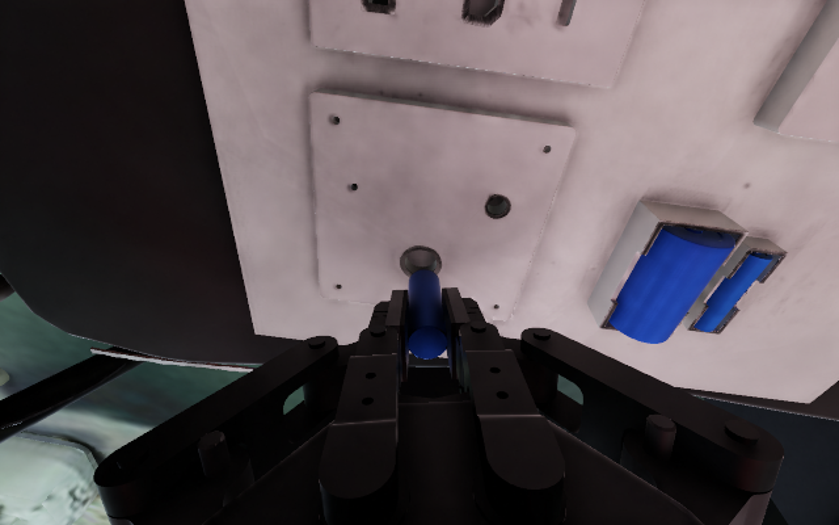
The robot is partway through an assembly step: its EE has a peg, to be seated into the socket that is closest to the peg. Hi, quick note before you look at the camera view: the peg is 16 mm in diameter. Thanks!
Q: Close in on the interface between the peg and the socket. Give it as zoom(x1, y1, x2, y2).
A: zoom(310, 200, 510, 400)
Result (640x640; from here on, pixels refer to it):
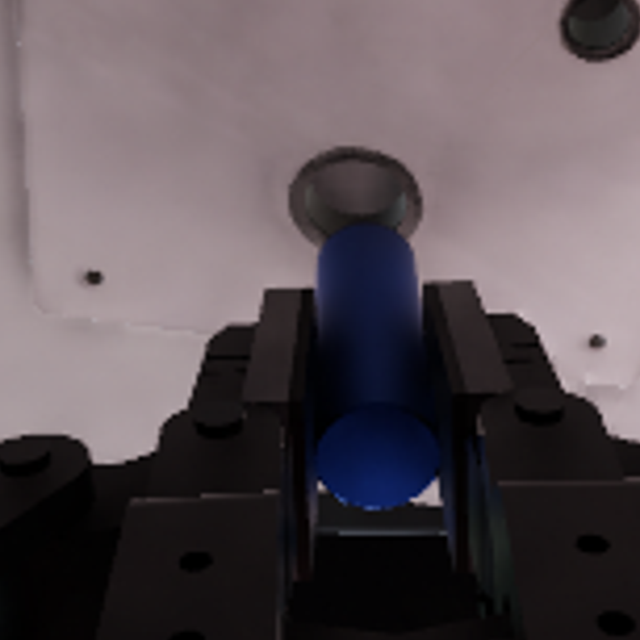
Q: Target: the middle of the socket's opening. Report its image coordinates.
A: [355, 203]
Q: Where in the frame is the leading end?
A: [365, 265]
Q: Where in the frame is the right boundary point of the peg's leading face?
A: [415, 268]
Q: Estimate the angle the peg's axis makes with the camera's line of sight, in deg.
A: 28°
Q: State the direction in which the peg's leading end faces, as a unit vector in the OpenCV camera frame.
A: [-0.02, -0.42, 0.91]
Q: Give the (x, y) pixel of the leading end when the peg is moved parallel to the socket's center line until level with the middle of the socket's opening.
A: [368, 226]
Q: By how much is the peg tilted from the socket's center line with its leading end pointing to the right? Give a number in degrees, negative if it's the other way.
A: -4
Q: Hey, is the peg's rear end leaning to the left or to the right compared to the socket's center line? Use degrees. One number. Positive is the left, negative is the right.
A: -4
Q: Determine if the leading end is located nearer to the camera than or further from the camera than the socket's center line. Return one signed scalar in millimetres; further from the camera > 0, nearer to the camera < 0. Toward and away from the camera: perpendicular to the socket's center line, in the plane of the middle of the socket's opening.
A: 4.4
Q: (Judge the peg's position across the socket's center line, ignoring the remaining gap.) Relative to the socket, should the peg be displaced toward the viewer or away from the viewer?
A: Toward the viewer
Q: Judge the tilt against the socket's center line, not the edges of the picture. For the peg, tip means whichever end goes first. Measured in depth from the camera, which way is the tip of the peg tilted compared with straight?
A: Away from the camera
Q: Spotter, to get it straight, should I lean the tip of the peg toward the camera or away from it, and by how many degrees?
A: Toward the camera, 10°
